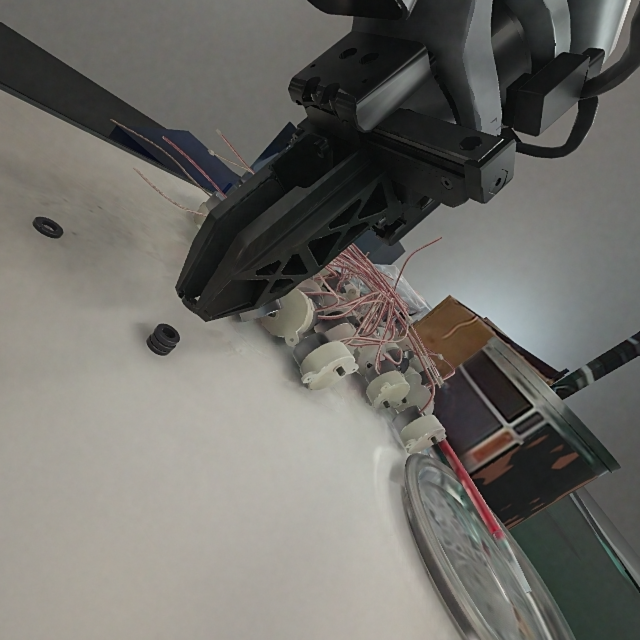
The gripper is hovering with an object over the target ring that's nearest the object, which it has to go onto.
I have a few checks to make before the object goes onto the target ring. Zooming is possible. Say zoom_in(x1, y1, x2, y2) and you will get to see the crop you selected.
zoom_in(120, 270, 220, 370)
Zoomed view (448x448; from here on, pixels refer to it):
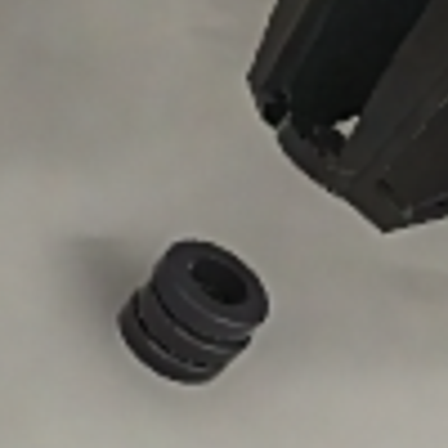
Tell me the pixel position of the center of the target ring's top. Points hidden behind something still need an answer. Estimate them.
(220, 280)
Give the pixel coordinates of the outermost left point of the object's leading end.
(274, 130)
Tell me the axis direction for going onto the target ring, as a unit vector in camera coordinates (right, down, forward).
[-0.71, 0.65, 0.26]
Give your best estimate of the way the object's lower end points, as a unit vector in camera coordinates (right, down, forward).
[-0.67, 0.74, 0.07]
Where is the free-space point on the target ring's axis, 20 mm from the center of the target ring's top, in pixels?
(372, 117)
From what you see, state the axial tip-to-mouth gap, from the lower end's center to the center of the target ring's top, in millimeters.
14.0 mm
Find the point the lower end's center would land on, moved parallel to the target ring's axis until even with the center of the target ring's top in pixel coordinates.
(218, 282)
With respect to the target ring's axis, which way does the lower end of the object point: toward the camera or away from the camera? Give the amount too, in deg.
Toward, 12.0°
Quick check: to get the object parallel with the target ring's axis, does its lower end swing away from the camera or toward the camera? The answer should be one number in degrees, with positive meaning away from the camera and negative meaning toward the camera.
+12.0
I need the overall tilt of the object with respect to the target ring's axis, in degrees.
12.1°
